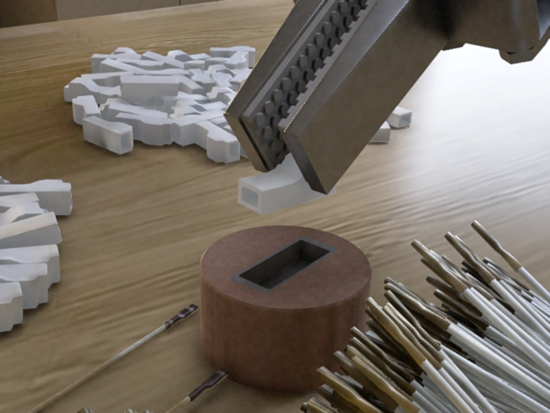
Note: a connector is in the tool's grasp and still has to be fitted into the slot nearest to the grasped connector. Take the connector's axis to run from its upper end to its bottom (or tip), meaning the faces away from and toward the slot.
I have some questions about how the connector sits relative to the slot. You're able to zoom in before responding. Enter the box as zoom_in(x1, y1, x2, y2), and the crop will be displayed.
zoom_in(170, 110, 370, 310)
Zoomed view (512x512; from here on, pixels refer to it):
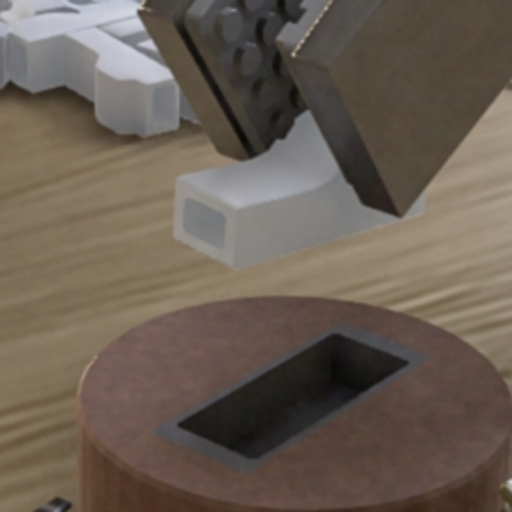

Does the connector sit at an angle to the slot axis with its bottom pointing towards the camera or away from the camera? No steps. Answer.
Towards

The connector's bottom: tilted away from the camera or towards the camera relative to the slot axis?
Towards

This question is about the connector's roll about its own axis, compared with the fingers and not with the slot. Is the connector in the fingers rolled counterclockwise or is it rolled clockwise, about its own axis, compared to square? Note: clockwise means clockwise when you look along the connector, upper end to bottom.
Clockwise
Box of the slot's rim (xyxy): [174, 332, 412, 460]

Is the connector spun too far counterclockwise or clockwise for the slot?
Clockwise

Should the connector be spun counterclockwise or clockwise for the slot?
Counterclockwise
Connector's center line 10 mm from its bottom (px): (308, 134)
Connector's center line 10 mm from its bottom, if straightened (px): (305, 135)
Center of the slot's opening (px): (296, 392)
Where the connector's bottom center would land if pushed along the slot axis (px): (294, 394)

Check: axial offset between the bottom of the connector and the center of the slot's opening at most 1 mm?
No
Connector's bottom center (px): (301, 226)

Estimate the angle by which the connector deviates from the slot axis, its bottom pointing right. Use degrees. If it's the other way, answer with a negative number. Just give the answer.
-2
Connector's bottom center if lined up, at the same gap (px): (303, 225)
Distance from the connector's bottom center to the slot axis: 0.5 mm
